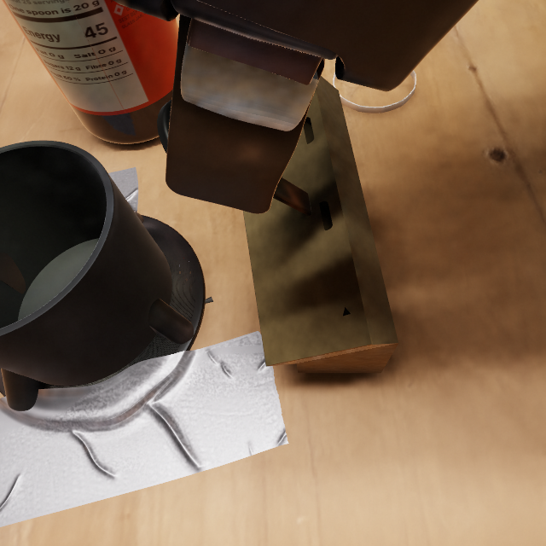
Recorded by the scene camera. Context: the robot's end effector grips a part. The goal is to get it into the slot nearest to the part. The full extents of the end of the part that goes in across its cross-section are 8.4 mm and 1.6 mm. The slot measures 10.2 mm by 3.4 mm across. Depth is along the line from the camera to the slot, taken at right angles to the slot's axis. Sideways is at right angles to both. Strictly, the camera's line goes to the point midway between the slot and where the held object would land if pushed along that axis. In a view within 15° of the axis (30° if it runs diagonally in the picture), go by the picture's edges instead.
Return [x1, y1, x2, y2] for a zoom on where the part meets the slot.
[230, 140, 340, 250]
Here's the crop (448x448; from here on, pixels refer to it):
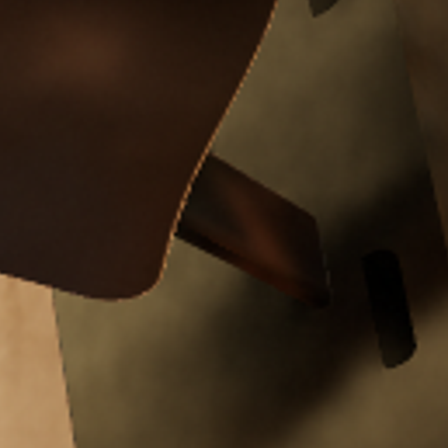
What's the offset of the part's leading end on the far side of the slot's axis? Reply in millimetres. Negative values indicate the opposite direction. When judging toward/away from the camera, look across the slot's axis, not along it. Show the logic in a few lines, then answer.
Leading end at [321, 263], slot at [389, 306]
Gap along the axis ≈ 7.8 mm
Pushed straight in, it lands at [377, 285]
Its miss has a component of 19.3 px further from the camera
Scale that way ≈ 9.96 px/mm
Offset = 19.3 / 9.96 = 1.9 mm
Answer: 1.9
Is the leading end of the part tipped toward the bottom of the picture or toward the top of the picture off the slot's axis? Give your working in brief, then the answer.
Leading end at [321, 263]
10 mm back along its center line: [248, 222]
If it were straight, that would be at [241, 231]
The difference has a component of 11.1 px toward the top of the picture
At about 13.93 px/mm, that's 11.1 / 13.93 = 0.8 mm
Its back end leans asin(0.8 / 10) = 5° that way, so its leading end points toward the bottom of the picture
Answer: Down
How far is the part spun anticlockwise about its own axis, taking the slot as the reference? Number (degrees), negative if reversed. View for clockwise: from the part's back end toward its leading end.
1
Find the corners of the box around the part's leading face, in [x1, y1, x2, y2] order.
[305, 217, 336, 311]
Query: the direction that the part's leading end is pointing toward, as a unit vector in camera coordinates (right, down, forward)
[0.60, 0.17, 0.78]
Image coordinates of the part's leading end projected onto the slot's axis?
[333, 284]
